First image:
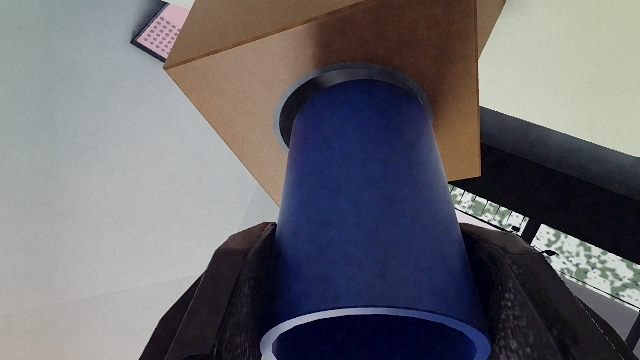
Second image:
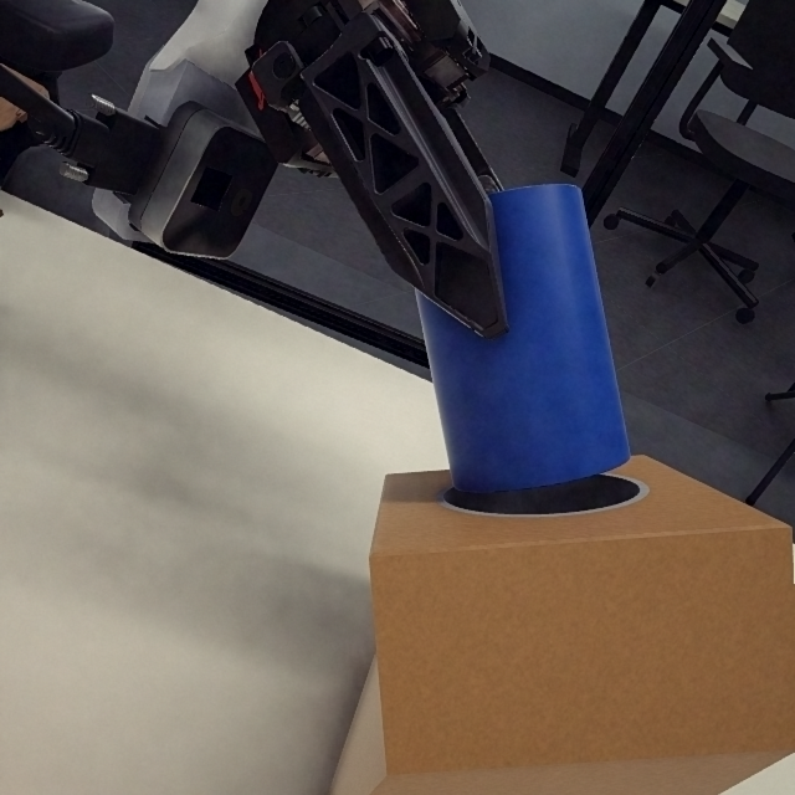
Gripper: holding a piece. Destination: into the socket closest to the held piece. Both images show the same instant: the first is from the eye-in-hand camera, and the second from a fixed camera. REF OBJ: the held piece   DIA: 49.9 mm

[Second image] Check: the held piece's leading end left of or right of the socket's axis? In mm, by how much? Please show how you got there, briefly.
Leading end at (539, 470), socket at (539, 490)
Gap along the axis ≈ 5.1 mm
Pushed straight in, it lands at (540, 488)
Its miss has a component of 2.0 px right
Scale that way ≈ 3.6 px/mm
Offset = 2.0 / 3.6 = 0.6 mm
So: Right, 0.6 mm
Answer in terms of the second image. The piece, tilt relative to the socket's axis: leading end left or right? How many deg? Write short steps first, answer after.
Leading end at (539, 470)
50 mm back along its center line: (506, 297)
If it were straight, that would be at (528, 293)
The difference has a component of 21.8 px left
At about 3.62 px/mm, that's 21.8 / 3.62 = 6.0 mm
Its rear end leans asin(6.0 / 50) = 7° that way, so its leading end points right
So: Right, 7°
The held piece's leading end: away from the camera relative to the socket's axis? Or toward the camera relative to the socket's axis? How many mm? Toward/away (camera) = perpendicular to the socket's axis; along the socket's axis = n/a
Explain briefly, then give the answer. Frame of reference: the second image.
The second image: leading end at (539, 470), socket at (539, 490)
The first image: leading end at (360, 140), socket at (351, 129)
Let g be the gap along the axis, d the offset away from the second image's camera, and s the offset to the right in the second image
s ≈ 0.6 mm
In the second image it looks 5.7 mm out along the axis: 0.98 g + 0.21 d = 5.7
In the first image it looks 3.2 mm across the axis (right is positive): 0.99 d + 0.11 s = 3.2
Solving: g = 5.1 mm, d = 3.2 mm
So: Away, 3.2 mm
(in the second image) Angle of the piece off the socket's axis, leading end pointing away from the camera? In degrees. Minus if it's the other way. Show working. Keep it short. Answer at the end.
If it were straight, the piece would be seen about 79° from end-on
It's seen about 80° from end-on
Its rear end leans 80 - 79 = 1° away from the camera, so its leading end points toward the camera
So: -1
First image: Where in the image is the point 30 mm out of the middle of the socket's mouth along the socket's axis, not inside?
(352, 196)
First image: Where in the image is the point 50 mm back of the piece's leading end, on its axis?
(366, 261)
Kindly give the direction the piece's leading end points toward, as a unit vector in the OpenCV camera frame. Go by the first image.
[0.04, -0.72, 0.69]
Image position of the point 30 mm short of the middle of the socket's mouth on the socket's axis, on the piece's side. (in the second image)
(532, 384)
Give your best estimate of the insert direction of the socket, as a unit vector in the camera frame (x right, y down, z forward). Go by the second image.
[0.08, 0.99, 0.08]
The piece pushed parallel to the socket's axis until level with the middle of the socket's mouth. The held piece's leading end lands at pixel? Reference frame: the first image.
(360, 129)
